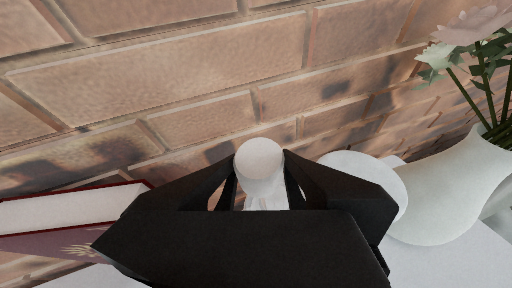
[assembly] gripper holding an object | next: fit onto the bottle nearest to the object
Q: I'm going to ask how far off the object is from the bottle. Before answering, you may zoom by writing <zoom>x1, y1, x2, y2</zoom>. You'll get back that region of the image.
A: <zoom>210, 120, 320, 230</zoom>
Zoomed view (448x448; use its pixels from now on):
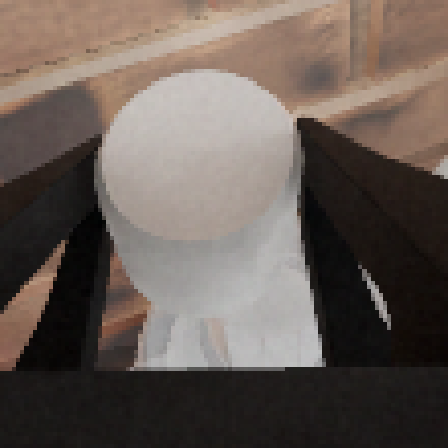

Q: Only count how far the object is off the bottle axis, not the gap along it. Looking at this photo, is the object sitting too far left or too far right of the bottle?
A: It's sitting too far left.

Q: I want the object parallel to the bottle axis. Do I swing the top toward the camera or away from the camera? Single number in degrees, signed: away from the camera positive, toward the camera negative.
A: 7

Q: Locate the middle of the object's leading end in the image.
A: [205, 225]

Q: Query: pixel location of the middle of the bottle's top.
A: [263, 268]

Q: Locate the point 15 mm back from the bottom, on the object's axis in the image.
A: [201, 190]

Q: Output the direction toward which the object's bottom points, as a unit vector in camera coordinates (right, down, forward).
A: [0.08, 0.60, 0.79]

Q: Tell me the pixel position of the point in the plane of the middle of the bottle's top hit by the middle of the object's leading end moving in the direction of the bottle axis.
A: [214, 271]

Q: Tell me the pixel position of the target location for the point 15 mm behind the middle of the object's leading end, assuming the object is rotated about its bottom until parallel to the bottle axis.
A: [197, 182]
